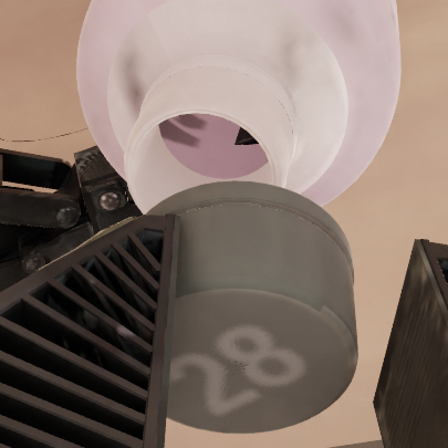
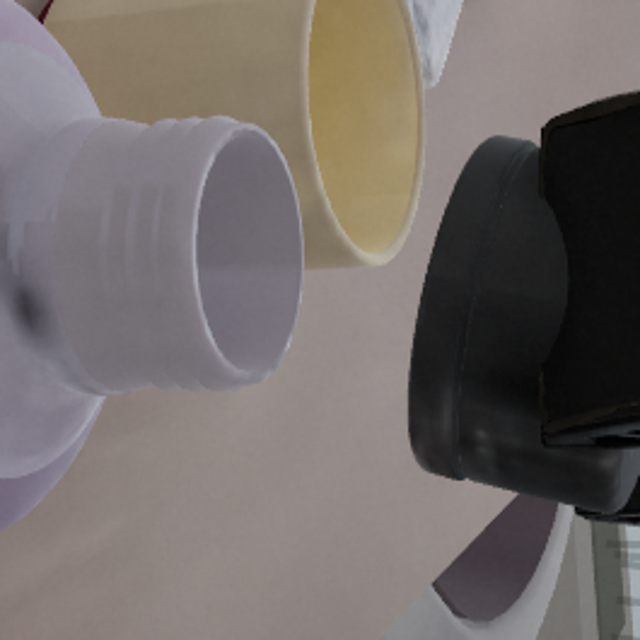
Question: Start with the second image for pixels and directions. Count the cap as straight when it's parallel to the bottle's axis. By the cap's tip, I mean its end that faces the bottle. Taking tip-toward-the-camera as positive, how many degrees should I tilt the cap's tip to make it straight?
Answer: -4 degrees
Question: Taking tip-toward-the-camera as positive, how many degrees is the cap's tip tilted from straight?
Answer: 4 degrees
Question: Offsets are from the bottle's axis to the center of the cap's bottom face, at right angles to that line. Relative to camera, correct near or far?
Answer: Near
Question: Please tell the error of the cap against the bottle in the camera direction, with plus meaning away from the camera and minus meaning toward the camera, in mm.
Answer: +7.1 mm
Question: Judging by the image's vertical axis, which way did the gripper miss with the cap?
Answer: Down
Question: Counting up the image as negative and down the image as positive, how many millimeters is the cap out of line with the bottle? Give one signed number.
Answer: +4.5 mm
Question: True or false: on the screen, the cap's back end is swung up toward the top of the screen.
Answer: False
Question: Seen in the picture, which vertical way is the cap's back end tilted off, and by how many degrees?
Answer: Down, 12°
